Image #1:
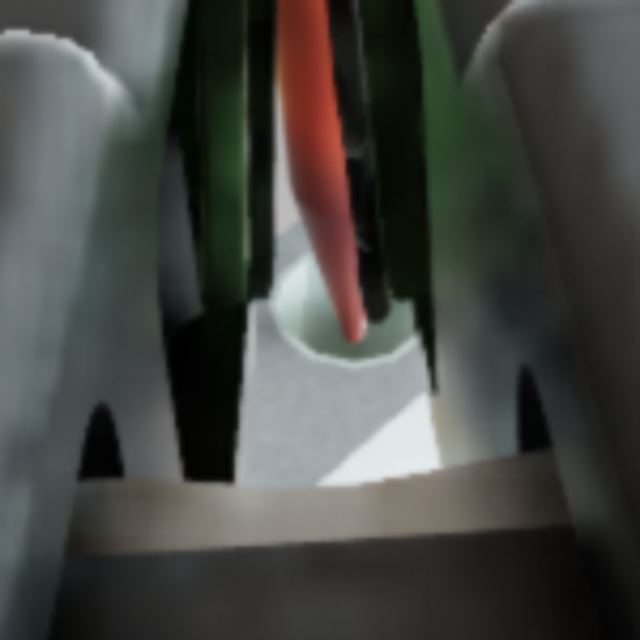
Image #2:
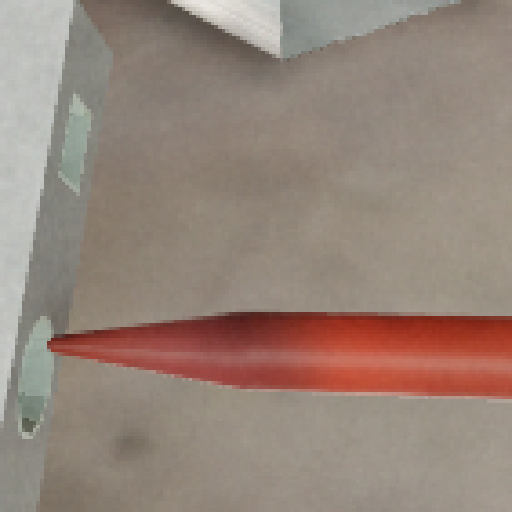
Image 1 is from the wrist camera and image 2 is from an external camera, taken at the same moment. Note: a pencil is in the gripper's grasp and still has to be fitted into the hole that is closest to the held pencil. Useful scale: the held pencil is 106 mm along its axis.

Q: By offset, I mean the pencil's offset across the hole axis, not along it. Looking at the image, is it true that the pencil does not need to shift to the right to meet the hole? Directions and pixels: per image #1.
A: Yes
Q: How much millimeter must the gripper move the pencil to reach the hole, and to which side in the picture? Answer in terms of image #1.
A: 0.7 mm to the left
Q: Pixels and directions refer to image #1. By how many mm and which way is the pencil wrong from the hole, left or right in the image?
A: 0.7 mm right
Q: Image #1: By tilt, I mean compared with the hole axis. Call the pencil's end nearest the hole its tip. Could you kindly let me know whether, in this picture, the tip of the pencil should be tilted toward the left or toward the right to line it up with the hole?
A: The tip should be tilted toward the left.
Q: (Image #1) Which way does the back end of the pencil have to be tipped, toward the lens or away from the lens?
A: Away from the lens
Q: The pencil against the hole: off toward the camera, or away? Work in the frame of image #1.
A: toward the camera
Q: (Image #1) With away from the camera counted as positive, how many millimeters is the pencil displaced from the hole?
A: -4.3 mm
